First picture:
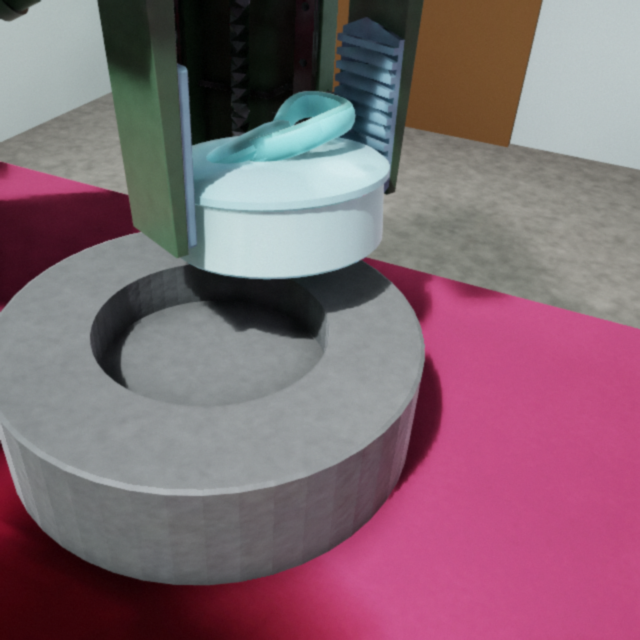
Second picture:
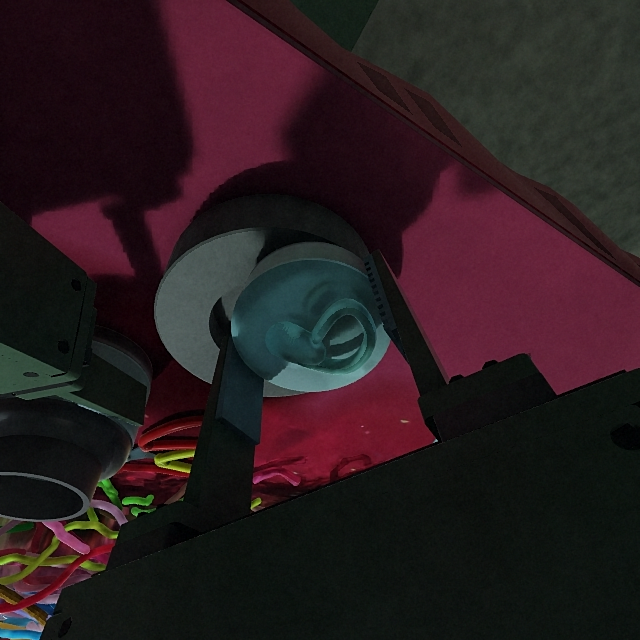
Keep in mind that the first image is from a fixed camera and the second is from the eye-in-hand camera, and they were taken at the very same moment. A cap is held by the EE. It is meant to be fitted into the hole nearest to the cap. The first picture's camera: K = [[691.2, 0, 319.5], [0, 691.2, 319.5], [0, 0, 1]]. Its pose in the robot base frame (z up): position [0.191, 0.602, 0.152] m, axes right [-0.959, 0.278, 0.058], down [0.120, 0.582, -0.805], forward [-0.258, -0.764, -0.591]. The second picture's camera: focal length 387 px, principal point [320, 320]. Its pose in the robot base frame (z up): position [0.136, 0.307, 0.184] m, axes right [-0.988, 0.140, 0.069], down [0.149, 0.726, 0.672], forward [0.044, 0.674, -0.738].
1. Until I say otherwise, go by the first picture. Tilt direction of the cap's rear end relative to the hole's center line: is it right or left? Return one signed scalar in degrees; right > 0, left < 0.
-3
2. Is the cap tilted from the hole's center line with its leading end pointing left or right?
Right
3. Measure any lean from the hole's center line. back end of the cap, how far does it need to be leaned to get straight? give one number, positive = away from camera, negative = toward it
-8°
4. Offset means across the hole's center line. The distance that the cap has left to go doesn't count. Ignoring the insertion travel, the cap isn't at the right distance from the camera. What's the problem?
It's too far from the camera.
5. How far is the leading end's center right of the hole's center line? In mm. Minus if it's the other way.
+19.0
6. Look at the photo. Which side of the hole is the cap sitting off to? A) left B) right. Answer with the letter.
B
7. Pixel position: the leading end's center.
[277, 236]
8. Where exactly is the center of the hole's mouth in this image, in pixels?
[212, 324]
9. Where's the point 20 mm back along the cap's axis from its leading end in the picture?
[274, 172]
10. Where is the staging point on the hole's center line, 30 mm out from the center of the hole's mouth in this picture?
[208, 231]
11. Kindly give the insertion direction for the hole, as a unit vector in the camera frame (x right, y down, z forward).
[-0.06, 0.80, 0.59]
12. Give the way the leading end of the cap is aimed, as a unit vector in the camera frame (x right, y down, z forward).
[0.01, 0.88, 0.47]
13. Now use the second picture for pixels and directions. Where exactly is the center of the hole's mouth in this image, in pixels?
[273, 329]
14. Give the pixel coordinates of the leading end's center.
[312, 305]
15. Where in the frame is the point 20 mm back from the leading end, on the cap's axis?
[312, 330]
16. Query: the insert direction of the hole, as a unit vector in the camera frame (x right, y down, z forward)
[-0.07, -0.67, 0.74]
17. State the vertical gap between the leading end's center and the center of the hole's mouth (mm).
13.2
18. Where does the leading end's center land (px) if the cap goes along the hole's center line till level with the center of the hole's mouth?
[310, 288]
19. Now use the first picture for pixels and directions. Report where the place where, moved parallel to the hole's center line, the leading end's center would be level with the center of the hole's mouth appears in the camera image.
[276, 272]
